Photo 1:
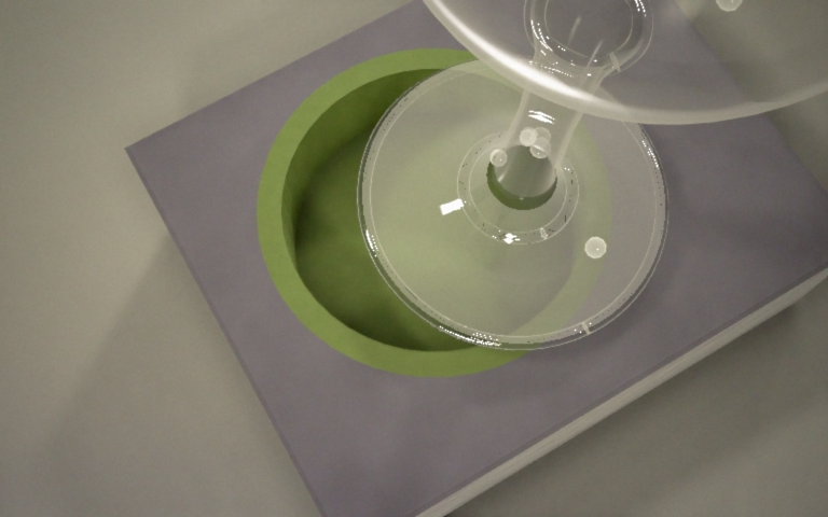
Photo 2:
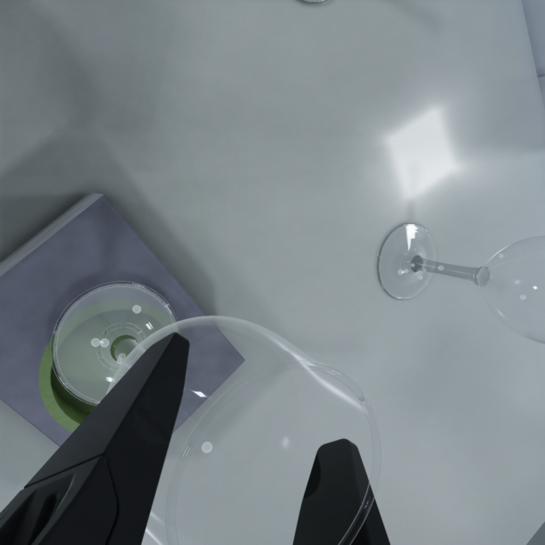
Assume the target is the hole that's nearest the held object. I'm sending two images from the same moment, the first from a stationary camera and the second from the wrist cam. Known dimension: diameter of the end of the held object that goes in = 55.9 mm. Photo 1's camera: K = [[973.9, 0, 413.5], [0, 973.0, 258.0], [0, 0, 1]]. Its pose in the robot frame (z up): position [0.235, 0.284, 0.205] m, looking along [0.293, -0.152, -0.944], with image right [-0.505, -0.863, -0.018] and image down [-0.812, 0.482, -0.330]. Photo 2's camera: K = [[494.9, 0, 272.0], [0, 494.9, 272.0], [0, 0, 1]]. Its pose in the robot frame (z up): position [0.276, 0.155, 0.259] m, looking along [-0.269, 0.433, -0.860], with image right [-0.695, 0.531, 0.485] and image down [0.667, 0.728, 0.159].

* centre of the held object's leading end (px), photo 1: x=513, y=198
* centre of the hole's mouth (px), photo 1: x=433, y=202
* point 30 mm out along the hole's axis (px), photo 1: x=434, y=129
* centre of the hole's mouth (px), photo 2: x=118, y=370
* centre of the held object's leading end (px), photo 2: x=117, y=343
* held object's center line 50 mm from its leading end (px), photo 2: x=154, y=373
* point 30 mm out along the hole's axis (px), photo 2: x=134, y=394
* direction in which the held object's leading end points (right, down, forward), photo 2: [-0.52, -0.09, 0.85]
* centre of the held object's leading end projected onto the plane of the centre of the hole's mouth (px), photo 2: x=115, y=340
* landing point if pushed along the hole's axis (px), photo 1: x=511, y=208
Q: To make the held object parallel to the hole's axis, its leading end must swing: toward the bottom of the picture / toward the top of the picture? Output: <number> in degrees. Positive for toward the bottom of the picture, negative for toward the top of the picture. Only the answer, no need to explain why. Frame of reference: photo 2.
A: -4
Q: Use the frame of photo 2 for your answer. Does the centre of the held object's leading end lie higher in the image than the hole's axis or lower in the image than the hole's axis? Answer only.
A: higher
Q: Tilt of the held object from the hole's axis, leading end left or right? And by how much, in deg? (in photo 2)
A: left, 3 degrees
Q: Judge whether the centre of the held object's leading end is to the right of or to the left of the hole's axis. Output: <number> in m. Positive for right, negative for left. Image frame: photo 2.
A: -0.0005
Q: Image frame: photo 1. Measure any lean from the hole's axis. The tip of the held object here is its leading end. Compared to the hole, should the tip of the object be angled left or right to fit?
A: Right.
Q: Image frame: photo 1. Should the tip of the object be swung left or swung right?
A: It should be swung right.
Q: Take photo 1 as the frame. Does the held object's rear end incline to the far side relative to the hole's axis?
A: no
